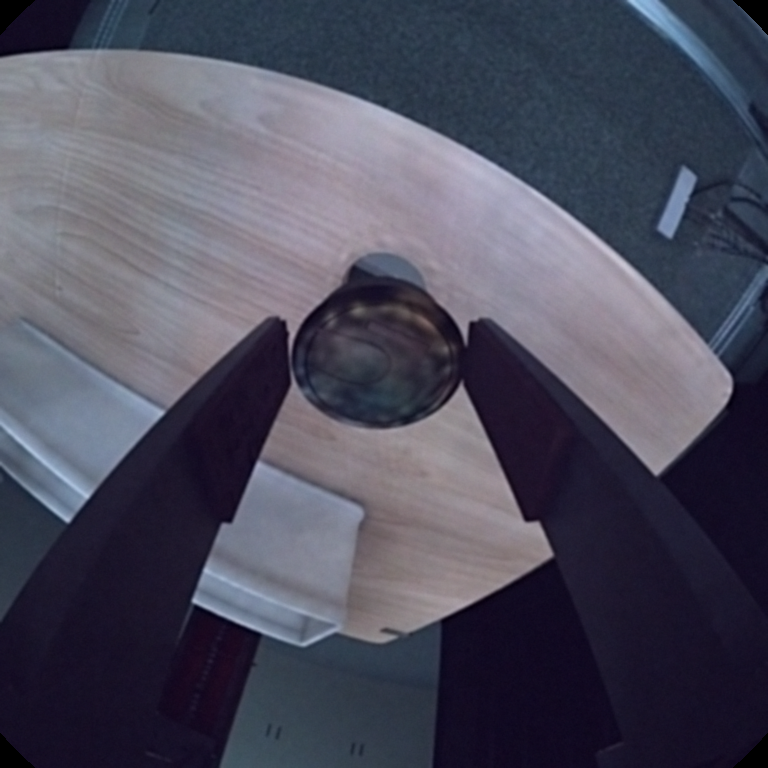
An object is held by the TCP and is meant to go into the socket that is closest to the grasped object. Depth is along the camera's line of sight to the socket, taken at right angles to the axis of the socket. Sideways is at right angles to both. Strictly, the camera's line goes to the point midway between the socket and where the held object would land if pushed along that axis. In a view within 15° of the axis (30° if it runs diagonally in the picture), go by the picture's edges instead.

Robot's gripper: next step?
Tilt the object's back end 10.8° left and 2.9° closer to the camera, pivoting on its leading end. Shift the object 5.0 mm left and 13.9 mm farther from the camera. Then guide it straight in.

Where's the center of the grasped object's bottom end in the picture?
(379, 339)

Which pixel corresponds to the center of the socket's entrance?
(382, 295)

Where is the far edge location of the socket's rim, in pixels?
(368, 331)

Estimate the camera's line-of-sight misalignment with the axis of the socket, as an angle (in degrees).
20.3°

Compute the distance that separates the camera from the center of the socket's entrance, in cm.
18.4 cm

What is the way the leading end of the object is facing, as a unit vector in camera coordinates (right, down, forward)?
[-0.02, -0.63, 0.77]

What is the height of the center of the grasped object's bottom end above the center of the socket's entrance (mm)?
75.0 mm

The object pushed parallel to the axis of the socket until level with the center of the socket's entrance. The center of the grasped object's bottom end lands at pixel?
(402, 275)

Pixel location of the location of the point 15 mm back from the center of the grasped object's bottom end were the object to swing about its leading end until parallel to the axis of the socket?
(371, 363)
